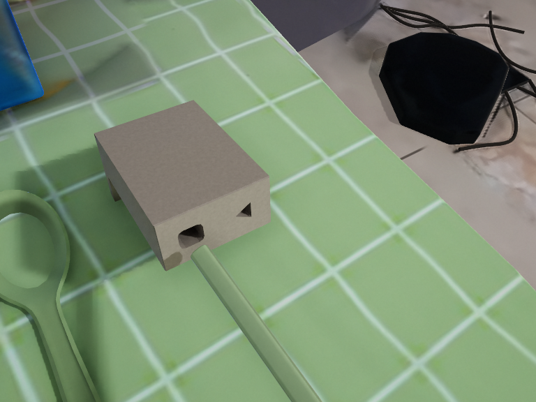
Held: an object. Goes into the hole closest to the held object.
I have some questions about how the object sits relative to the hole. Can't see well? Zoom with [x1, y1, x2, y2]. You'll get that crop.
[150, 210, 280, 340]
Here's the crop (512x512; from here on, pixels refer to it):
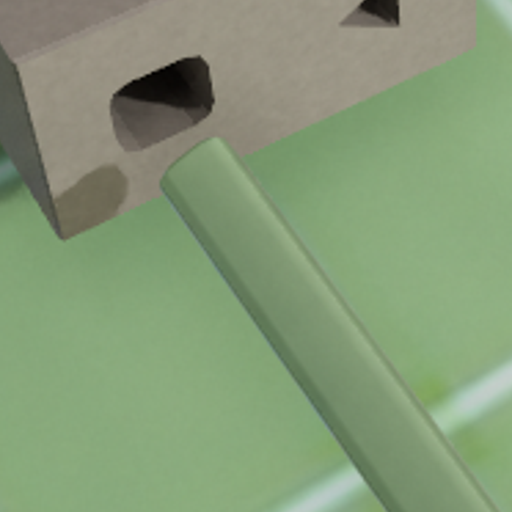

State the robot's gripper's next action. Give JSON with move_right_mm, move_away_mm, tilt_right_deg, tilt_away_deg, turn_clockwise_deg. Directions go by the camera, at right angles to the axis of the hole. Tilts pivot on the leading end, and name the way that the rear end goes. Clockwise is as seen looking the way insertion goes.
{"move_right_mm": 0.7, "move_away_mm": 0.1, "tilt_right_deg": 0, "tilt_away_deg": 1, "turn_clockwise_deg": 21}

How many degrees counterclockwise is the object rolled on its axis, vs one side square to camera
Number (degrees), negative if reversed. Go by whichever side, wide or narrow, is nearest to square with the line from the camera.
+4
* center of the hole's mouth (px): (162, 104)
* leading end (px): (196, 166)
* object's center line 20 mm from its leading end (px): (313, 330)
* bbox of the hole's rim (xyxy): [110, 55, 213, 152]
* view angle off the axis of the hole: 49 degrees
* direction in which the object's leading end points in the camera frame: [-0.54, -0.56, 0.63]
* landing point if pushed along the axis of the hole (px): (155, 108)
